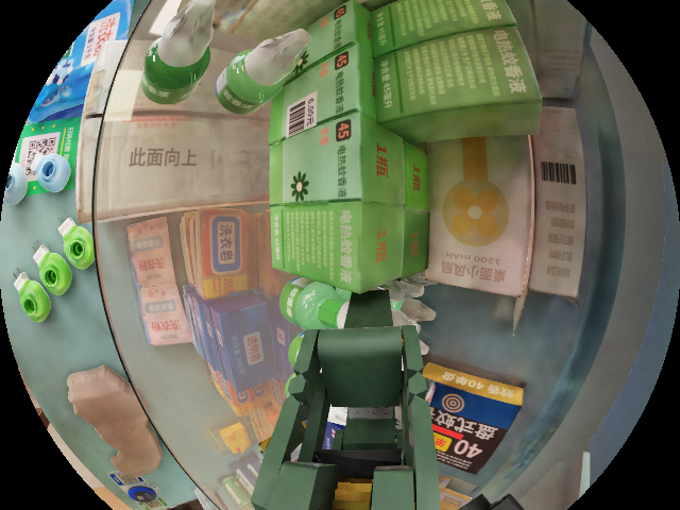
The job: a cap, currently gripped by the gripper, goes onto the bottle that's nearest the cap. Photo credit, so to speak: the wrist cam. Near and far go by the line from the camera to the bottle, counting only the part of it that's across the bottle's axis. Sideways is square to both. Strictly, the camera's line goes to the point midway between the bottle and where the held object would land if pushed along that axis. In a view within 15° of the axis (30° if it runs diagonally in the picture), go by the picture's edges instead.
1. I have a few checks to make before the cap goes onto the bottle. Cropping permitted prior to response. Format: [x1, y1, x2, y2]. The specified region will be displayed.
[300, 270, 410, 380]
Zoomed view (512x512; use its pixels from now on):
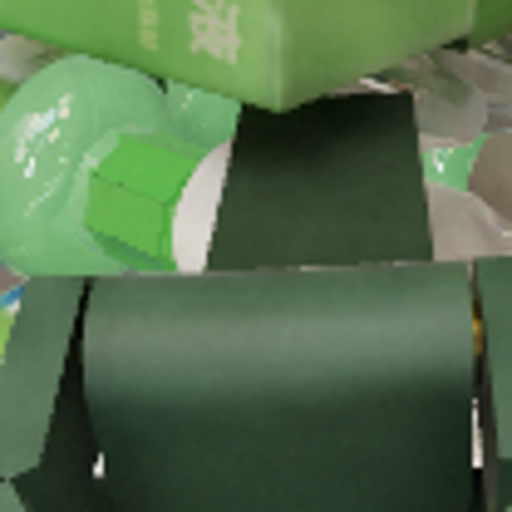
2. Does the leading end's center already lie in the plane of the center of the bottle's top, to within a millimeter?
no
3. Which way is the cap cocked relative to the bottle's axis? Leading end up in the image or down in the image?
up
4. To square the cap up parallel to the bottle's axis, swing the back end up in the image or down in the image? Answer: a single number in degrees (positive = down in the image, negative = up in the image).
-8
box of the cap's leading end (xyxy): [171, 125, 314, 293]
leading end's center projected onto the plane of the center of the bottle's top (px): (214, 199)
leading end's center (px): (246, 211)
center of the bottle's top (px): (205, 223)
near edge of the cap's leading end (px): (184, 185)
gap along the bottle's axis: 0.0064 m
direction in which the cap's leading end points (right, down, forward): [-0.58, -0.18, 0.79]
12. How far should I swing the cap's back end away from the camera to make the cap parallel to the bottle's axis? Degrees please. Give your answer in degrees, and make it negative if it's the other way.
+8
